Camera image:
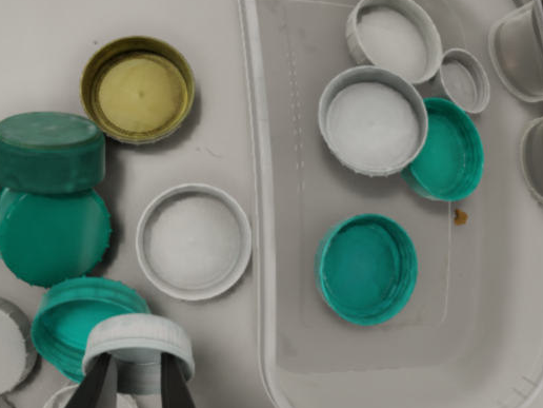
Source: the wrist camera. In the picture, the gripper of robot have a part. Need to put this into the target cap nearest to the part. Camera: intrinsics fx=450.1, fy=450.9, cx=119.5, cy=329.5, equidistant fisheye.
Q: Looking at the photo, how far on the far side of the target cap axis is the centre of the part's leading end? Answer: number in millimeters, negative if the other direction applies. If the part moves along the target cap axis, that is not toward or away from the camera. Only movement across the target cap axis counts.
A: -27.3
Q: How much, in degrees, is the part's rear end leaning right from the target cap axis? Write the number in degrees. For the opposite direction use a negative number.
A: 1.4
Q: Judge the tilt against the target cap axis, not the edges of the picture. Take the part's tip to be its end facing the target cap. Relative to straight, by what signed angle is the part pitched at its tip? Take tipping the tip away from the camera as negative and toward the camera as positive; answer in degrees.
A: +9.0°
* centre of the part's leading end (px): [139, 338]
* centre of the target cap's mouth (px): [91, 342]
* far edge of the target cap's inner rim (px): [89, 375]
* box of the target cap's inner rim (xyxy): [34, 301, 149, 375]
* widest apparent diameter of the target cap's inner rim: 117 px
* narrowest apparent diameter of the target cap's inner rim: 73 px
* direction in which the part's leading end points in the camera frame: [0.05, -0.86, 0.51]
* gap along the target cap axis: 18.4 mm
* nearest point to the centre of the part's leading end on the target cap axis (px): [84, 389]
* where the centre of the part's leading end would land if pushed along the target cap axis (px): [141, 287]
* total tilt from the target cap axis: 9.1°
